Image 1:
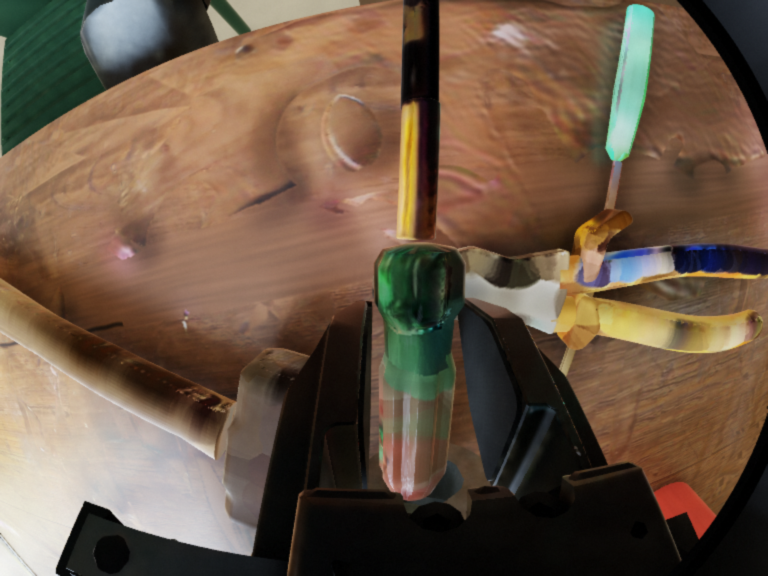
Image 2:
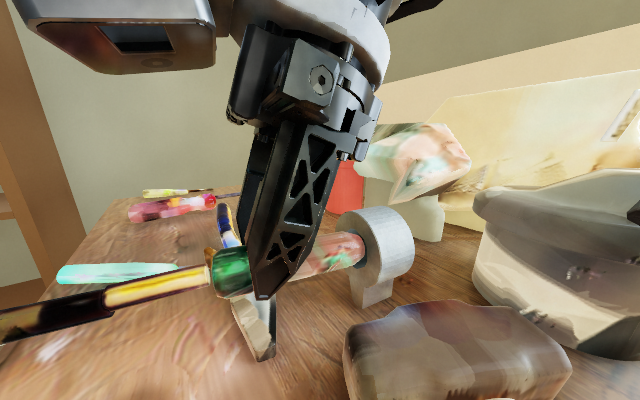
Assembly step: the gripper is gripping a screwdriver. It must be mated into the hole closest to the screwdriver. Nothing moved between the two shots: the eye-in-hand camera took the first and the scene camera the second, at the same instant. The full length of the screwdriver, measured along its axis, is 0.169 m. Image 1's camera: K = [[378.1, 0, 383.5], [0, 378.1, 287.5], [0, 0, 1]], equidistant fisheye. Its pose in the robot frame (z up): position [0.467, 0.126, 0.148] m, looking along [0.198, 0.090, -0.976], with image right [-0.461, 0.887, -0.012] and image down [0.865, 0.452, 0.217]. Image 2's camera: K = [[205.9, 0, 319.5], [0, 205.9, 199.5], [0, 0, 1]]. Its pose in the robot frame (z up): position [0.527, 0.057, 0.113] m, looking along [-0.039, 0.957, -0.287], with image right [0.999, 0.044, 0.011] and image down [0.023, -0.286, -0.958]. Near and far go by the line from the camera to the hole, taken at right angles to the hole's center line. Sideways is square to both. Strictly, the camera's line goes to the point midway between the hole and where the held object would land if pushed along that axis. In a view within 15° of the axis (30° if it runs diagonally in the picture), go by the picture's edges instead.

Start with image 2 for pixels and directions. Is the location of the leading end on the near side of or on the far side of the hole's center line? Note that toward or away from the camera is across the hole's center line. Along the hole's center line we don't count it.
Near side

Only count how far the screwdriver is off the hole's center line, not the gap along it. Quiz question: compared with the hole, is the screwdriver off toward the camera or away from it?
Toward it

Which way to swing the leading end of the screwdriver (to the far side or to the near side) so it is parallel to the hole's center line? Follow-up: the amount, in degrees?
2 deg to the far side

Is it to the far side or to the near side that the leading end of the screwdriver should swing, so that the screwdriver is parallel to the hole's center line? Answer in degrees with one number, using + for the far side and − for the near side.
2

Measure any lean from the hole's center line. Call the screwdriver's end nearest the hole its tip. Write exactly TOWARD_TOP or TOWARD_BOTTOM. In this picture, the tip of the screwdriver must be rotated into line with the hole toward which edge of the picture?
TOWARD_TOP

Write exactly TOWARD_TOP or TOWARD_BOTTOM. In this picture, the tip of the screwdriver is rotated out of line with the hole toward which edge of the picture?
TOWARD_BOTTOM
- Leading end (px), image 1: (411, 487)
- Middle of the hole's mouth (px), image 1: (425, 479)
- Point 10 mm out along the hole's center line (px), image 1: (425, 458)
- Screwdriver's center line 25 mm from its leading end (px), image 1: (415, 430)
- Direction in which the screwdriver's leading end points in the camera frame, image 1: [-0.01, 0.97, 0.23]
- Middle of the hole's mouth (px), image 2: (354, 248)
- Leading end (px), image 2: (358, 246)
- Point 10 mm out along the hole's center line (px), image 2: (341, 252)
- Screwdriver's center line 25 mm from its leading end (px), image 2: (323, 254)
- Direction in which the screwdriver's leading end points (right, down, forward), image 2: [0.91, -0.10, 0.40]
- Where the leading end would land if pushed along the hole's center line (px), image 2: (359, 246)
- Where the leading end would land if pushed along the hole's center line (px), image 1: (411, 488)

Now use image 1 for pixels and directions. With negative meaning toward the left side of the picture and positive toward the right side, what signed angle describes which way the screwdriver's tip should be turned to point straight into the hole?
+3°

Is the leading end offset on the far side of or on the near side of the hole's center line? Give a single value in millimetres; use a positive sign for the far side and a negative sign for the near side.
-4.9
